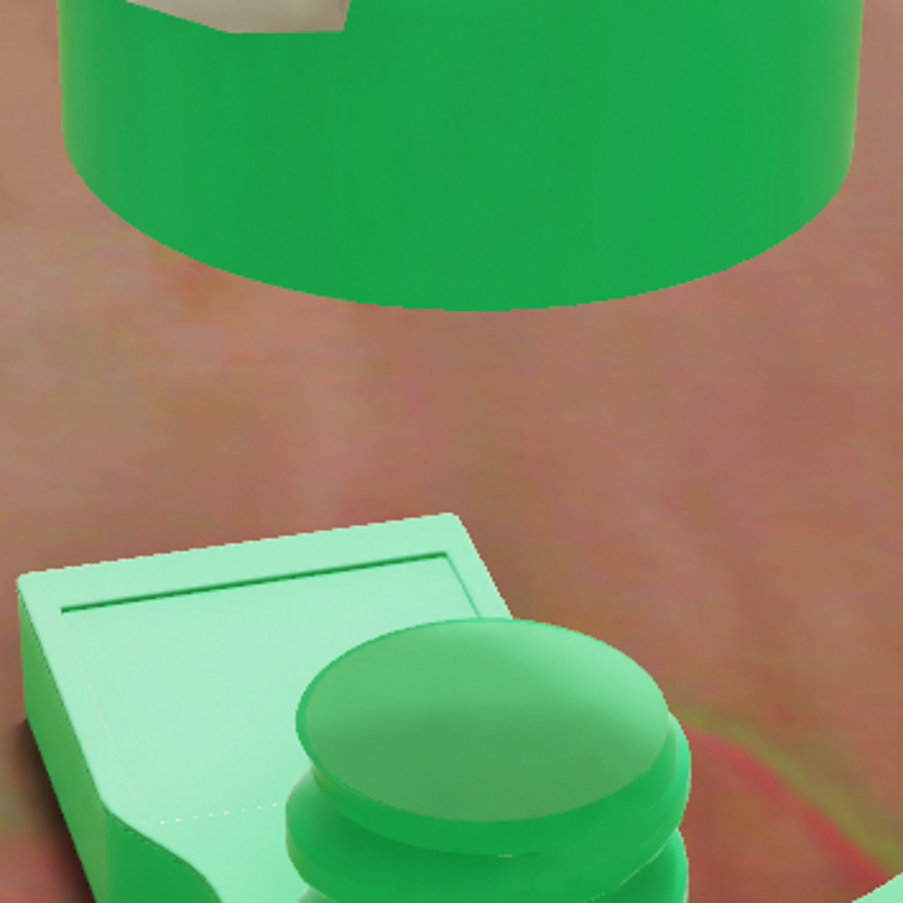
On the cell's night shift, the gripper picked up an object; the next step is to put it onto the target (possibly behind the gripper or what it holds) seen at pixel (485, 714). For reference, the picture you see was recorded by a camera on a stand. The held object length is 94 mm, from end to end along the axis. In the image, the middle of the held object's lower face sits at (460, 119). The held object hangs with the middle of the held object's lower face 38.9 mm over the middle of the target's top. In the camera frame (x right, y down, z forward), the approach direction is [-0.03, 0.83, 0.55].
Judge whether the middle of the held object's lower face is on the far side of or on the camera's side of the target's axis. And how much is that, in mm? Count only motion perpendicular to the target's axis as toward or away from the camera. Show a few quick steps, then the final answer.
Leading end at (460, 119), target at (485, 714)
Gap along the axis ≈ 38.9 mm
Pushed straight on, it lands at (464, 729)
Its miss has a component of 14.3 px towards the camera
Scale that way ≈ 9.51 px/mm
Offset = 14.3 / 9.51 = 1.5 mm
Final answer: camera's side, 1.5 mm

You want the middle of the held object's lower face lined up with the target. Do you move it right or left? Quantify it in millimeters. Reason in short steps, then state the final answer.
Leading end at (460, 119), target at (485, 714)
Gap along the axis ≈ 38.9 mm
Pushed straight on, it lands at (464, 729)
Its miss has a component of 20.8 px left
Scale that way ≈ 17.36 px/mm
Offset = 20.8 / 17.36 = 1.2 mm
Final answer: right, 1.2 mm

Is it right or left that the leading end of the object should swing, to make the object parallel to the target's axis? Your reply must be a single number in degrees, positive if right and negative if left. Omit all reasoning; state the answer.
1

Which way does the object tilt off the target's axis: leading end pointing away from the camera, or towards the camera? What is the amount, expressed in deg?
0°

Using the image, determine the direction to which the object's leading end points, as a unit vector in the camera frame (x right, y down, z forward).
[-0.05, 0.83, 0.55]
